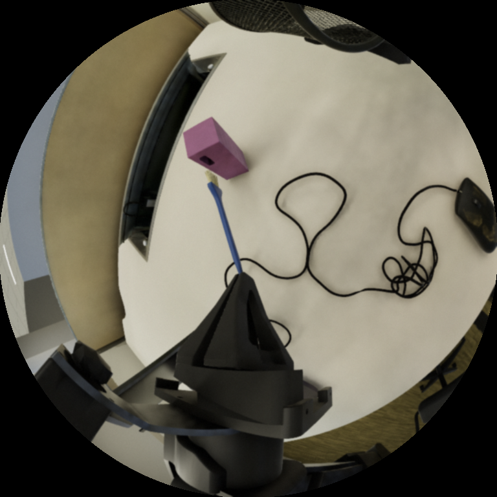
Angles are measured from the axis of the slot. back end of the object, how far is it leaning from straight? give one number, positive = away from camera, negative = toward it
-13.7°
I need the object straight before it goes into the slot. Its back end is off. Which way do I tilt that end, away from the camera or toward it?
Away from the camera.
